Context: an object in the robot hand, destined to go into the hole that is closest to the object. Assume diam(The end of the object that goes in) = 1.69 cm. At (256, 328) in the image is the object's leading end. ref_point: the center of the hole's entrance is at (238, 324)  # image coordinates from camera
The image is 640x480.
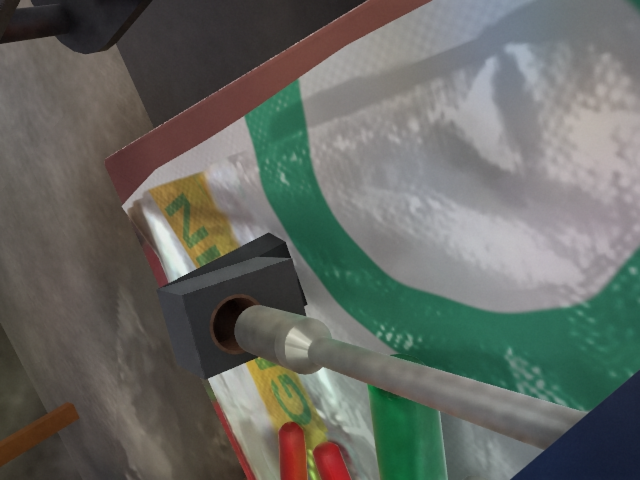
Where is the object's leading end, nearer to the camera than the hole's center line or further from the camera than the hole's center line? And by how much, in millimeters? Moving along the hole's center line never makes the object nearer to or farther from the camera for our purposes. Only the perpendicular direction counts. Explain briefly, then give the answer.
Leading end at (256, 328), hole at (238, 324)
Gap along the axis ≈ 21.8 mm
Pushed straight in, it lands at (231, 321)
Its miss has a component of 7.1 px nearer to the camera
Scale that way ≈ 2.4 px/mm
Offset = 7.1 / 2.4 = 3.0 mm
Answer: nearer, 3.0 mm
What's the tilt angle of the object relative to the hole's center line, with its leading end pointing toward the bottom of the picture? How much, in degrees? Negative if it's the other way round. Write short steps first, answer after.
Leading end at (256, 328)
50 mm back along its center line: (332, 355)
If it were straight, that would be at (334, 351)
The difference has a component of 4.9 px toward the bottom of the picture
At about 3.7 px/mm, that's 4.9 / 3.7 = 1.3 mm
Its rear end leans asin(1.3 / 50) = 1° that way, so its leading end points toward the top of the picture
Answer: -1
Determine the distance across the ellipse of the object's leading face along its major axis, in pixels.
49 px
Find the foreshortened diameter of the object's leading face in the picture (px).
43 px
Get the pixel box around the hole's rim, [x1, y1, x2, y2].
[213, 297, 262, 350]
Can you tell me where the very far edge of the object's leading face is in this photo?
(276, 334)
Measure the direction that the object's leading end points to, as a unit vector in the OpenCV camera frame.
[-0.51, -0.02, 0.86]
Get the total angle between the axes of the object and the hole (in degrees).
2 degrees
